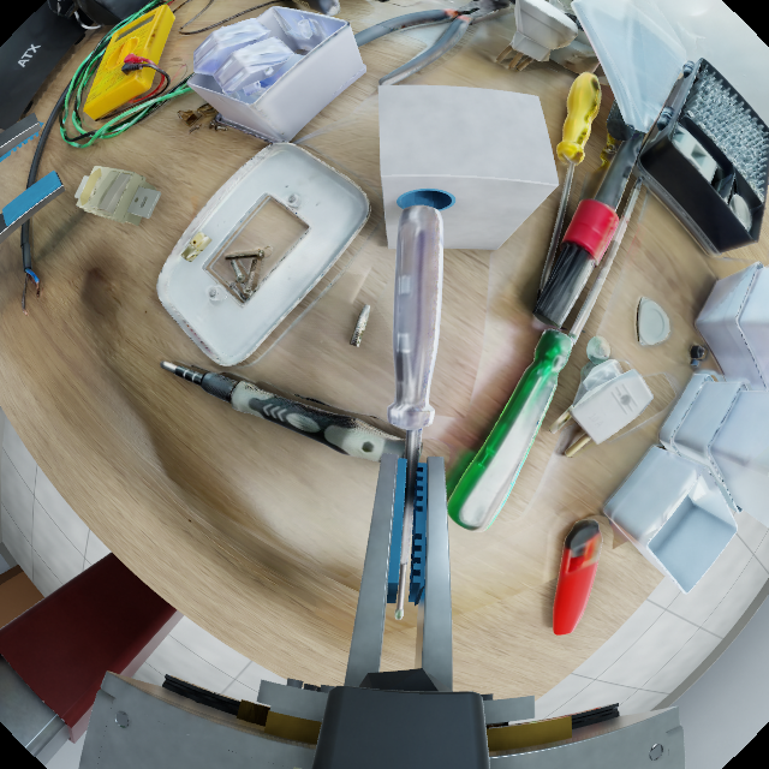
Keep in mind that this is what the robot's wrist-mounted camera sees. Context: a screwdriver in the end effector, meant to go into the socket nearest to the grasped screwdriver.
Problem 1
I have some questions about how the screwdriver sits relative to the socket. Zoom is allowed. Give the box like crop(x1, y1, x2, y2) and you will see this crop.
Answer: crop(260, 120, 530, 390)
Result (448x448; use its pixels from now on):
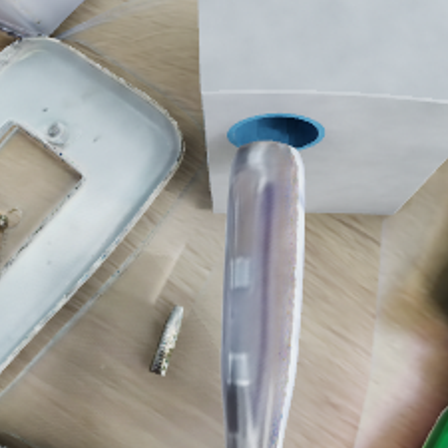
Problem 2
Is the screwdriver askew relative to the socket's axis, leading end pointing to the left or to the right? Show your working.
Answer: Leading end at (267,149)
50 mm back along its center line: (258,365)
If it were straight, that would be at (276,365)
The difference has a component of 17.5 px to the left
At about 4.62 px/mm, that's 17.5 / 4.62 = 3.8 mm
Its tail end leans asin(3.8 / 50) = 4° that way, so its leading end points to the right
=> Right
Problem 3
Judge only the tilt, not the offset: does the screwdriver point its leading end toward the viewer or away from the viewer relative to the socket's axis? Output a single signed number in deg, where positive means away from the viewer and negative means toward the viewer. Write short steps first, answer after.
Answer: If it were straight, the screwdriver would be seen about 66° from end-on
It's seen about 67° from end-on
Its tail end leans 67 - 66 = 1° away from the viewer, so its leading end points toward the viewer
=> -1
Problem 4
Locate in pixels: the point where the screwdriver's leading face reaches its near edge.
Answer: (266,135)
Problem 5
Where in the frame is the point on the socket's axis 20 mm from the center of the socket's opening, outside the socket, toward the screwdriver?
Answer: (280,215)
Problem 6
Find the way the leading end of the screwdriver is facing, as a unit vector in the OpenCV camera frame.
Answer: [0.05, -0.99, -0.09]
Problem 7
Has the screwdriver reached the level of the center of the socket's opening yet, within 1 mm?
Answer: No
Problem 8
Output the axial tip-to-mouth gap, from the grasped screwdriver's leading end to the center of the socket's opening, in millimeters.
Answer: 3.6 mm
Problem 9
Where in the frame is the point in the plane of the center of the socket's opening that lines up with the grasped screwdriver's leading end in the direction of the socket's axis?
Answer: (266,135)
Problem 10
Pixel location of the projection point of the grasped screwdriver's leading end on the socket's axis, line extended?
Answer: (277,148)
